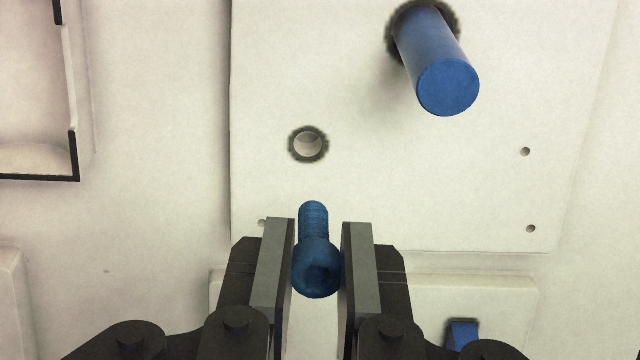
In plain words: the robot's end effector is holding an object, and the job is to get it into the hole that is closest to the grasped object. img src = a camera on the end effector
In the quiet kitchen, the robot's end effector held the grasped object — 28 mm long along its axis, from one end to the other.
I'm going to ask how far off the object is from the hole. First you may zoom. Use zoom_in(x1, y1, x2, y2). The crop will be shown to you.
zoom_in(180, 50, 410, 280)
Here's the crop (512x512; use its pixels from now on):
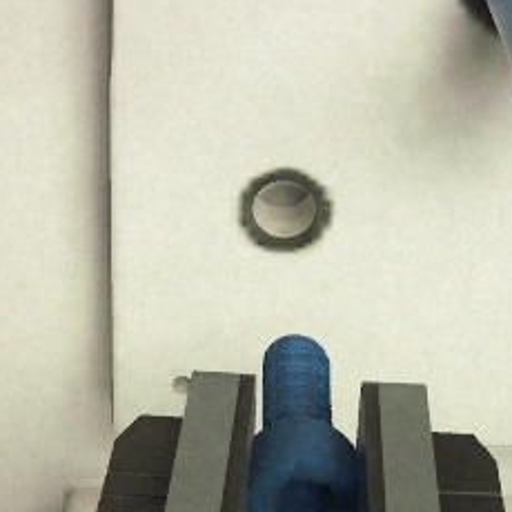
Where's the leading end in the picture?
[296, 362]
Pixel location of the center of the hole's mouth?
[284, 211]
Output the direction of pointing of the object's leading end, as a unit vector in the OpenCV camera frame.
[-0.04, -0.50, 0.86]
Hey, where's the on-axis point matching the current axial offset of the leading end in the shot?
[296, 383]
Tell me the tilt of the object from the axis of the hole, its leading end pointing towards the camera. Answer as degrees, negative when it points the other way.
0
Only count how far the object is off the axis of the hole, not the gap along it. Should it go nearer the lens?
No
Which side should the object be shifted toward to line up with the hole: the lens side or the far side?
the far side
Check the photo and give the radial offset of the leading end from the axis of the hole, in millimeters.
2.9
